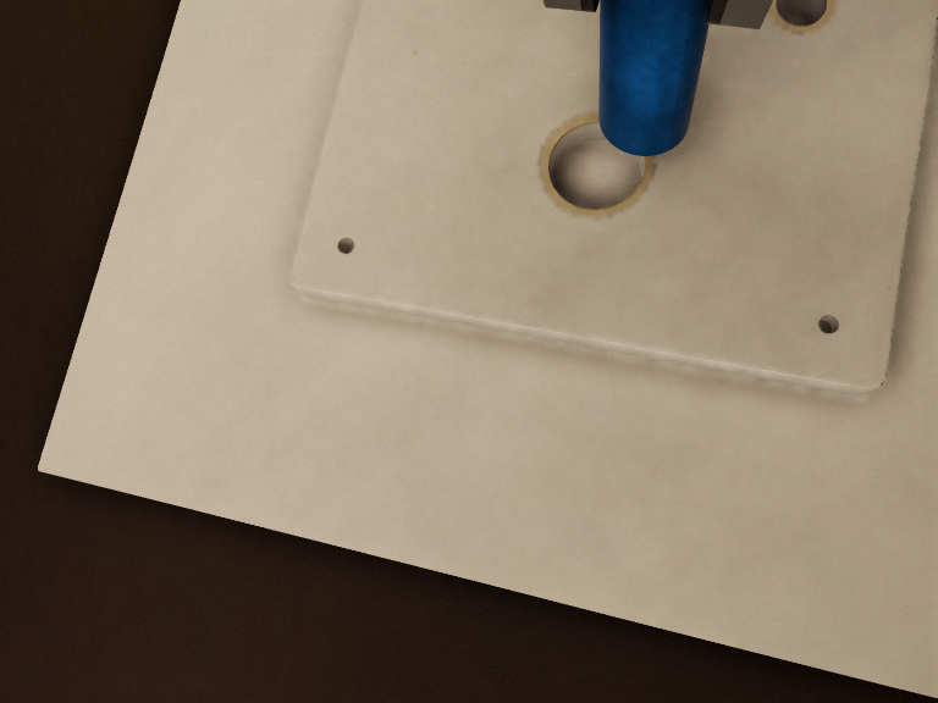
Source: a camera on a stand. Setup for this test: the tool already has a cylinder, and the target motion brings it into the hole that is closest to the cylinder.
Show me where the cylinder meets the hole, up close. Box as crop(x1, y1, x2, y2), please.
crop(480, 0, 820, 340)
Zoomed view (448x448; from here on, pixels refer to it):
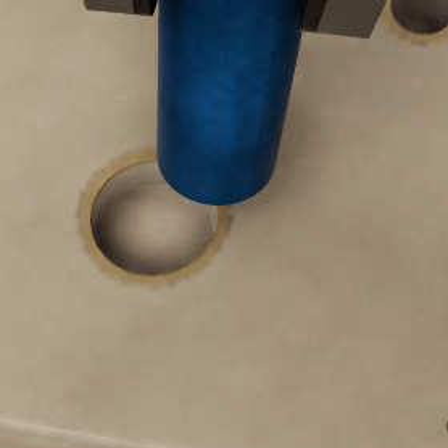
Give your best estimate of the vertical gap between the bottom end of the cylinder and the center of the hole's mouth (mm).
9
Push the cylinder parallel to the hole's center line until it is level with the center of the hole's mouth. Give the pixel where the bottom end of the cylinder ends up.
[211, 188]
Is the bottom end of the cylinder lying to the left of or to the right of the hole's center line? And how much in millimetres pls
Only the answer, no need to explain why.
8 mm right
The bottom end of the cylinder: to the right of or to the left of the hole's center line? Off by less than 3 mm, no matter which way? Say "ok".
Right
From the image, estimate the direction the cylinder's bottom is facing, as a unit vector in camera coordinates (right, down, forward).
[0.15, 0.31, 0.94]
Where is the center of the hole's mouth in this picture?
[153, 216]
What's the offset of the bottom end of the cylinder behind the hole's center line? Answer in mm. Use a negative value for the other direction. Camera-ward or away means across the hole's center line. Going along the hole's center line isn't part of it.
4
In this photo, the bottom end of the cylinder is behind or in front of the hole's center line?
Behind
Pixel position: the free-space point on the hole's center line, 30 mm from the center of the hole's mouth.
[153, 104]
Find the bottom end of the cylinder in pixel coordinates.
[215, 158]
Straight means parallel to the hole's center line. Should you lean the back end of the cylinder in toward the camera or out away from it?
toward
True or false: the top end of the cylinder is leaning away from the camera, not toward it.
True
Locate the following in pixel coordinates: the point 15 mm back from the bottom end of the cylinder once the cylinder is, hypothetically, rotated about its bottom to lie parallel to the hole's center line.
[223, 98]
